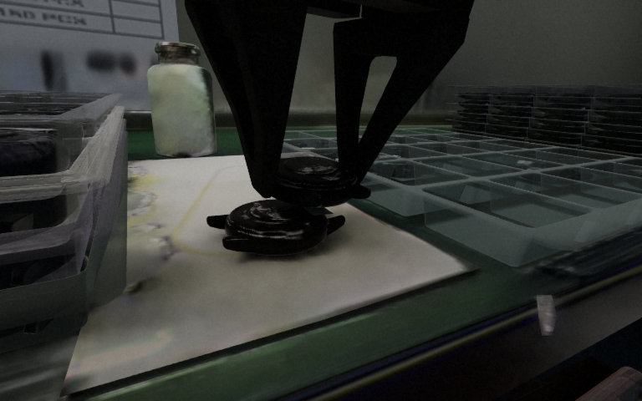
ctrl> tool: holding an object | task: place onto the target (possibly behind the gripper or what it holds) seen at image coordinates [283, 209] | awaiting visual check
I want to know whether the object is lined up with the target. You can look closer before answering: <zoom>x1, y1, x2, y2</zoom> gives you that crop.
<zoom>200, 130, 410, 340</zoom>
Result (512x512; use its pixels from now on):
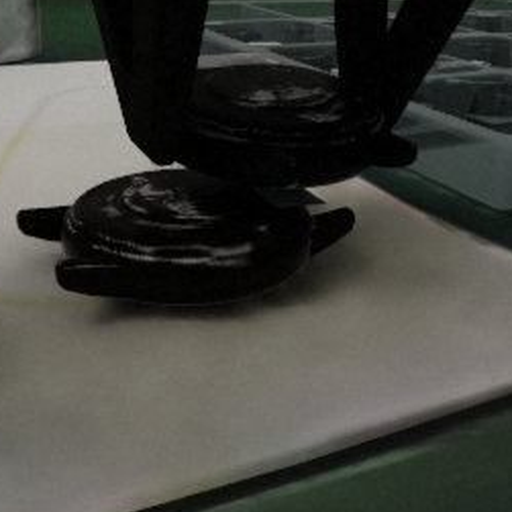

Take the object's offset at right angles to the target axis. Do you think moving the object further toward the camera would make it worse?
No

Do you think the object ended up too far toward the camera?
No

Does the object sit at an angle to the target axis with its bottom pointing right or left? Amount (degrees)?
Left, 4 degrees

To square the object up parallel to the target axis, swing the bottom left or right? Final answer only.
Right

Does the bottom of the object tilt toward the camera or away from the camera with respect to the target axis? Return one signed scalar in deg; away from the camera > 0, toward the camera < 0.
+6

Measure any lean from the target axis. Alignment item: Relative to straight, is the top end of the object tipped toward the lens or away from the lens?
The top end is tipped 6° toward the lens.

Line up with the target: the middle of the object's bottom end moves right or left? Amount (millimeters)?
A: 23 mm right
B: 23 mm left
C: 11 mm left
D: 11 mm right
C

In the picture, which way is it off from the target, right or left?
right
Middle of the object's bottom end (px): (265, 144)
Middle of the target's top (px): (205, 193)
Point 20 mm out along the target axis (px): (205, 85)
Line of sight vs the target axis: 70 degrees
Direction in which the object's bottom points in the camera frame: [-0.11, 0.91, 0.40]
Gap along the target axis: 6 mm
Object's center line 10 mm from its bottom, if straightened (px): (266, 93)
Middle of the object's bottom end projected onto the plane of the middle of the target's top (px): (264, 175)
